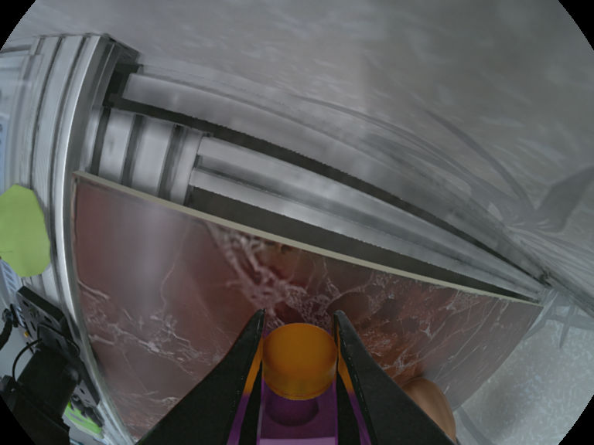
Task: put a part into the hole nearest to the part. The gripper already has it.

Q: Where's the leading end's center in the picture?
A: (298, 371)

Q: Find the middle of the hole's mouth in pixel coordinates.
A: (291, 402)

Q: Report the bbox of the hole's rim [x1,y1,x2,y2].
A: [263, 380, 320, 426]

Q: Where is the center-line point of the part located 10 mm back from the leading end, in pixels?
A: (299, 357)

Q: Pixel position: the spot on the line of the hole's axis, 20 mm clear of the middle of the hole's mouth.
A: (291, 385)

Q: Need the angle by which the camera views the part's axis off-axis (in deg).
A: 36°

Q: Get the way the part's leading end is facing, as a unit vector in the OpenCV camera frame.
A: [-0.01, 0.95, 0.31]

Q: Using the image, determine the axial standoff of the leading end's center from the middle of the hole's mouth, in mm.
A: 38.4 mm

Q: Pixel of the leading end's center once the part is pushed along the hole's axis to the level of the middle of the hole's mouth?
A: (298, 407)

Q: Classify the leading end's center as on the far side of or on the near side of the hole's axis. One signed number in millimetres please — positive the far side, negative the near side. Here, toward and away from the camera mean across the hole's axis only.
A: -3.5

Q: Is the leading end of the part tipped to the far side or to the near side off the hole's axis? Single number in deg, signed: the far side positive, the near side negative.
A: -1
